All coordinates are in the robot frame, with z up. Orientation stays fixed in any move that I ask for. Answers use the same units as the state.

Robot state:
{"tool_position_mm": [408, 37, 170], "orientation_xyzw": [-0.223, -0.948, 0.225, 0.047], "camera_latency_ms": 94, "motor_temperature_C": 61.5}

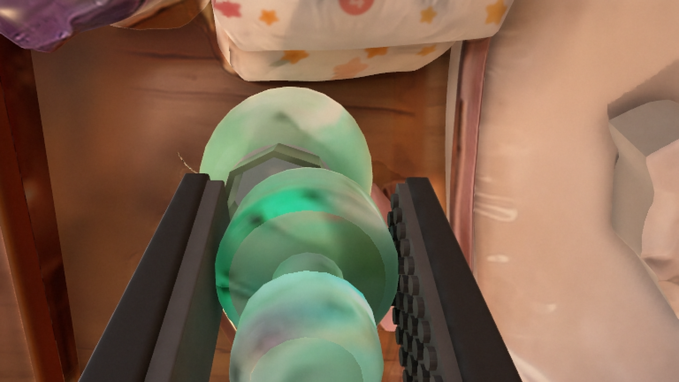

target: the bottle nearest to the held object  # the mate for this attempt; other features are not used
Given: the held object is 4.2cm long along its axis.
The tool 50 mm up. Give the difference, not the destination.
[0, 0, 50]
